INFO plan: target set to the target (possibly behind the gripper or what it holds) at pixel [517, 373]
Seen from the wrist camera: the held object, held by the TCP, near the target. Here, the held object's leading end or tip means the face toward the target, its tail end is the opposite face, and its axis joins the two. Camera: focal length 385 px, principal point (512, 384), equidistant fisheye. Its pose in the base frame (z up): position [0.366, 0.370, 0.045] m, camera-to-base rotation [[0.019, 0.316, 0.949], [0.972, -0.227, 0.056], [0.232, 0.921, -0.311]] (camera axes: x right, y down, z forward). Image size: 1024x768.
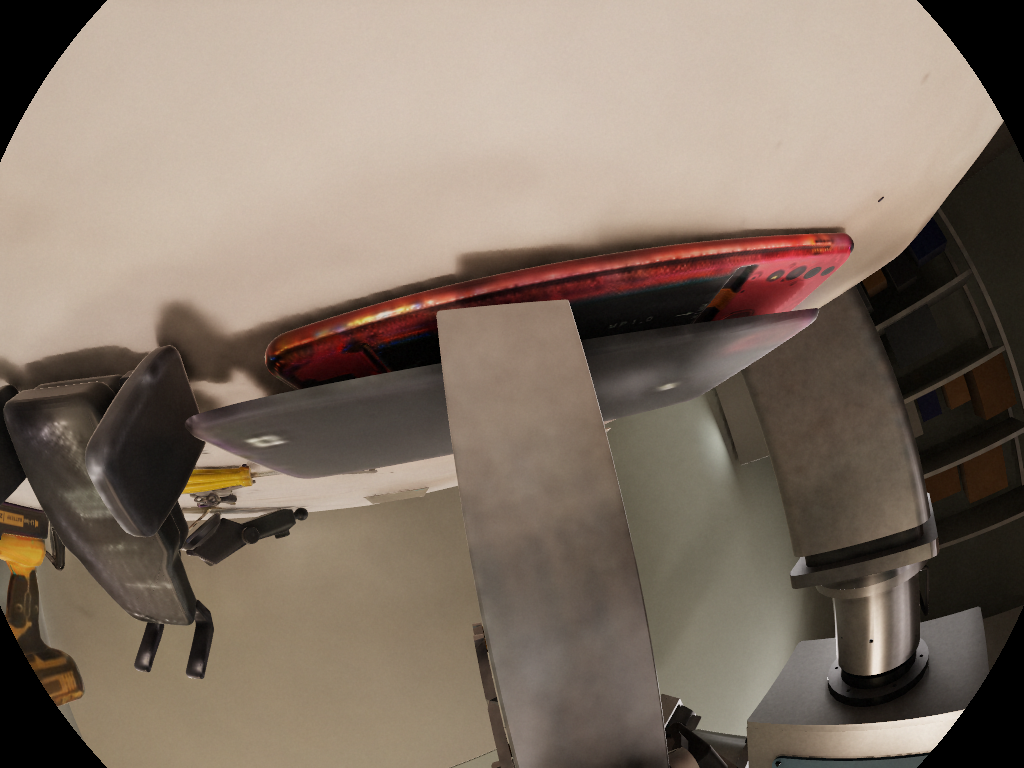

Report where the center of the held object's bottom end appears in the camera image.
(529, 407)

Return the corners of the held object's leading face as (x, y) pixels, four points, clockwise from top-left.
(149, 421), (829, 305), (693, 397), (301, 476)

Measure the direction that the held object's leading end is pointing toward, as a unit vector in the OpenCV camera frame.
[-0.23, -0.92, 0.31]

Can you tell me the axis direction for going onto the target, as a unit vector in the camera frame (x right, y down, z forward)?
[-0.23, -0.92, 0.31]

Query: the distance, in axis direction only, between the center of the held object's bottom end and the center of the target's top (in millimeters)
9.6 mm

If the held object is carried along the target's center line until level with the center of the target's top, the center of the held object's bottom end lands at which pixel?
(520, 376)

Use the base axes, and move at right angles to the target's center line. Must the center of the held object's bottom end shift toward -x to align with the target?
Yes

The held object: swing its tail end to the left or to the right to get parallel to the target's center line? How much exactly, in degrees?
0°

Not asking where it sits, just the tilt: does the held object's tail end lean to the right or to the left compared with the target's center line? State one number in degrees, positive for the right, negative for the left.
0

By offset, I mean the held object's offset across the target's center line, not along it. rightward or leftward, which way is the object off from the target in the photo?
rightward

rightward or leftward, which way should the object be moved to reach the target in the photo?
leftward

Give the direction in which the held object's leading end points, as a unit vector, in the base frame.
[0.00, 0.01, -1.00]

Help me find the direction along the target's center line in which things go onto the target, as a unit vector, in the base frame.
[0.00, 0.00, -1.00]

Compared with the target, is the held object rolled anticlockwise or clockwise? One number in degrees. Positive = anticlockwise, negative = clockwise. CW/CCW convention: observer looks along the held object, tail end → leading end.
-7

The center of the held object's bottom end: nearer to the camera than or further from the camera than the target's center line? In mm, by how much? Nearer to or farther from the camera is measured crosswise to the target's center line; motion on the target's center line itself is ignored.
Further, 3.1 mm

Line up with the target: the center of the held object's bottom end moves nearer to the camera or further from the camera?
Nearer

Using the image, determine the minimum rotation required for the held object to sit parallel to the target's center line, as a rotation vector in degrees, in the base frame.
[0, 0, 0]

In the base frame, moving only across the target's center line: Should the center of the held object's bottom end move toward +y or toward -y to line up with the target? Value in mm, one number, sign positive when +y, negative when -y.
-0.9
